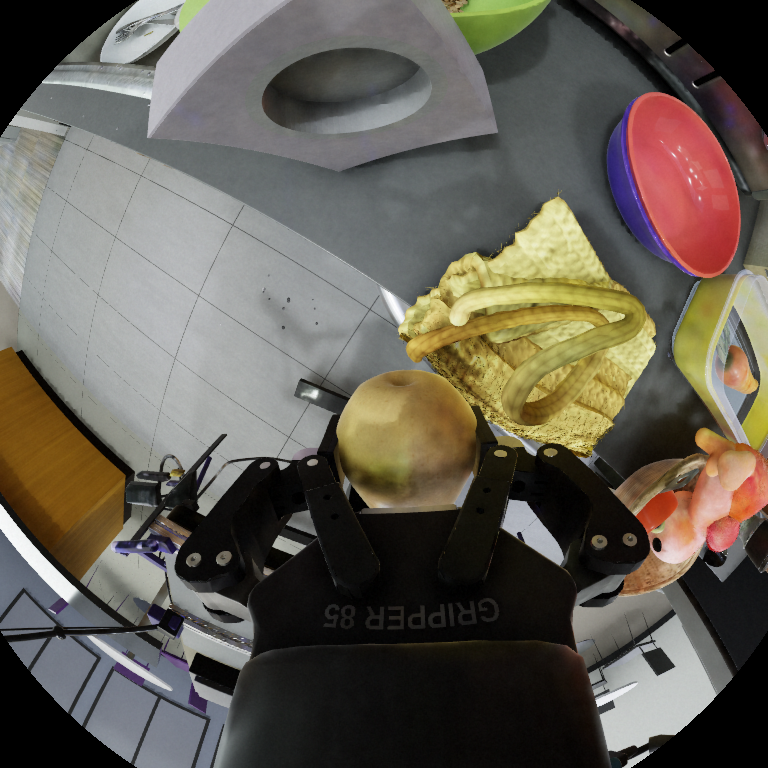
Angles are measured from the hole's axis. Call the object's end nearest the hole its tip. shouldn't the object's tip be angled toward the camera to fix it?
no

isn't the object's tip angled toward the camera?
yes

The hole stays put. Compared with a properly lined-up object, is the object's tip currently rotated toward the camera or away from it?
The tip is rotated 2° toward the camera.

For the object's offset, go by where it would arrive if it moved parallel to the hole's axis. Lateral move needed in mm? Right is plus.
-8.2 mm

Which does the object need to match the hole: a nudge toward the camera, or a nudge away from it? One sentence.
It needs a nudge toward the camera.
